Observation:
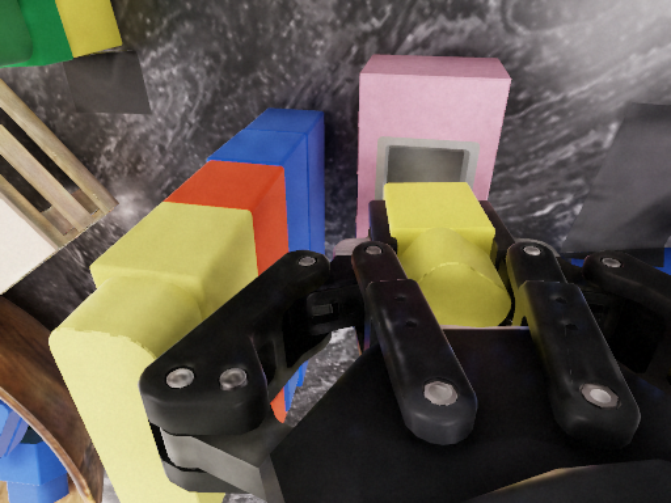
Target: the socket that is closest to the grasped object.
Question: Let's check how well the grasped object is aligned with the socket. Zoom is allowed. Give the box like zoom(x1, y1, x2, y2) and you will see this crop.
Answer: zoom(270, 70, 540, 340)
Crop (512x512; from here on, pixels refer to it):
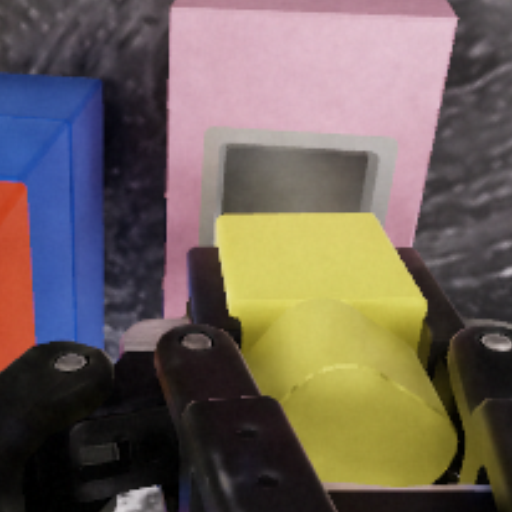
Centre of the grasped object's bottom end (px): (290, 284)
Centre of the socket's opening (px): (290, 219)
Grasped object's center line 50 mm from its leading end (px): (334, 425)
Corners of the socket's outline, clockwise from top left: (219, 142), (380, 152), (357, 292), (210, 279)
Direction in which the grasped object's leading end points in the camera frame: [0.03, -0.50, 0.86]
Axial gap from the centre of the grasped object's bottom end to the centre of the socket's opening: 29.7 mm
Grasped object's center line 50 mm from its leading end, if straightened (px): (282, 433)
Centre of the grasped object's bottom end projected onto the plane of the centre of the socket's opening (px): (293, 225)
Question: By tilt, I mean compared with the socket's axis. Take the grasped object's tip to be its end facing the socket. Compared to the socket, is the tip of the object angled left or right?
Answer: Left.
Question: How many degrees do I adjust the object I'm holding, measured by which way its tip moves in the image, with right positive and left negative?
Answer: 9°
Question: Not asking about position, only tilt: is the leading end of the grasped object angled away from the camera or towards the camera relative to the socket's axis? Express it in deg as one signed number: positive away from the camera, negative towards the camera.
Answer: 2
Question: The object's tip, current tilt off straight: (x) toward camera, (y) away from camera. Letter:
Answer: y
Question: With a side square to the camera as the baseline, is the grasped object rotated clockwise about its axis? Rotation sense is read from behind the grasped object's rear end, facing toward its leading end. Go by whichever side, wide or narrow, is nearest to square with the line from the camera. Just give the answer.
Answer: Yes
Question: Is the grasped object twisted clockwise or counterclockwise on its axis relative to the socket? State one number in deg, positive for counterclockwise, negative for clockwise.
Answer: 2
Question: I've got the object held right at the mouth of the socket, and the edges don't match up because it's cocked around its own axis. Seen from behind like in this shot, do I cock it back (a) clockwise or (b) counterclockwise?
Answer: a
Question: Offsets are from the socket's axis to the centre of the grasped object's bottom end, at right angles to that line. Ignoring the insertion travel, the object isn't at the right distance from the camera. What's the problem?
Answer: It's too far from the camera.
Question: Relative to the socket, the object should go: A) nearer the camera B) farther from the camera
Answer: A
